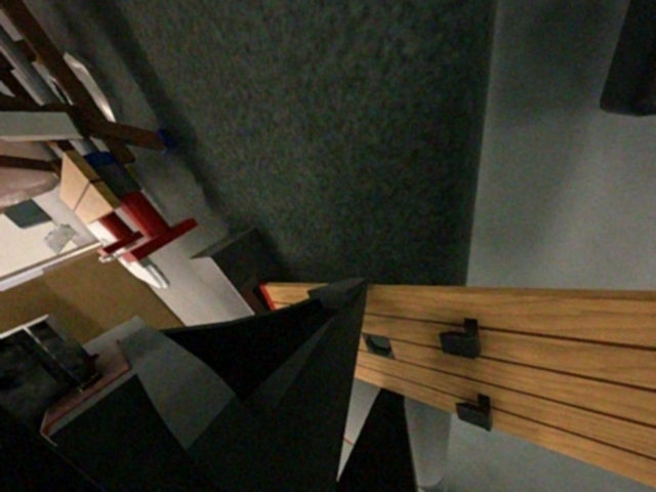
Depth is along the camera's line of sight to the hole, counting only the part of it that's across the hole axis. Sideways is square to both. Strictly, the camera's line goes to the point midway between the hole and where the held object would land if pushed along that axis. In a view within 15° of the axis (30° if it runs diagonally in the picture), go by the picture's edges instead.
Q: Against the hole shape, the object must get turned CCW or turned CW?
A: CCW
